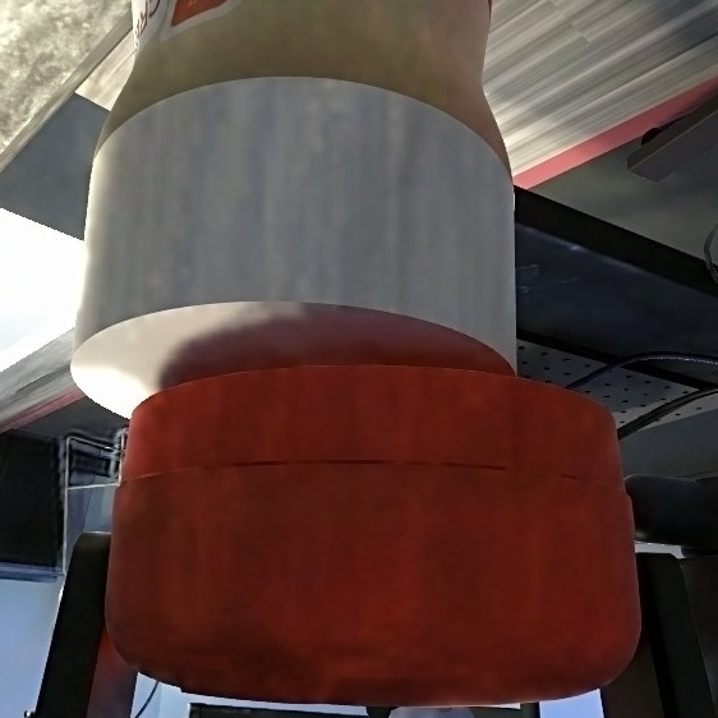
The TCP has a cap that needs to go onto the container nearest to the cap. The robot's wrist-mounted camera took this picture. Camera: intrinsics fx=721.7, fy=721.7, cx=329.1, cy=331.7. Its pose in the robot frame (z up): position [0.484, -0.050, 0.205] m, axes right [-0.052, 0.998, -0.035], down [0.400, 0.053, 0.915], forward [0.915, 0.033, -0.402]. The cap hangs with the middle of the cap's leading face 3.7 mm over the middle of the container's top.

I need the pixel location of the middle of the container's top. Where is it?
(295, 397)

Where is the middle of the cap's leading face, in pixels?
(368, 432)

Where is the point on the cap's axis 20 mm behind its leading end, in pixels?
(368, 567)

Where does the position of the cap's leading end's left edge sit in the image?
(137, 427)

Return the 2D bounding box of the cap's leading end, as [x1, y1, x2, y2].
[131, 363, 613, 470]

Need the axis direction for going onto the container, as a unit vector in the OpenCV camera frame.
[0.03, -0.91, 0.40]

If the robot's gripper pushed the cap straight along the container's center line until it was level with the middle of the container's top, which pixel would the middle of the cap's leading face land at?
(368, 409)

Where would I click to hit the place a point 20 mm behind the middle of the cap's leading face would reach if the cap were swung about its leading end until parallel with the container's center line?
(366, 566)

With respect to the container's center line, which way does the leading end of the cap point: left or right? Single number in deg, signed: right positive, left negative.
-1

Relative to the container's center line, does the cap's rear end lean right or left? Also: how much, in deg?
1 deg right

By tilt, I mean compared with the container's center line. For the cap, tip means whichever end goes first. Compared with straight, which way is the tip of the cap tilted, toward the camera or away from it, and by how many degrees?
Toward the camera, 4°

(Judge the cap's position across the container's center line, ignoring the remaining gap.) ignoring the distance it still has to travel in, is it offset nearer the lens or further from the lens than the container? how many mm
further from the lens, 4.9 mm

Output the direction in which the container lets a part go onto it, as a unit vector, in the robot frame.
[0.00, 0.00, -1.00]

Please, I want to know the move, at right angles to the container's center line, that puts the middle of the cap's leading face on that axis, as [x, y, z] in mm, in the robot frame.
[-4.4, -11.7, 0.0]

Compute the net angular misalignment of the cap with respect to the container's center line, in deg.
4
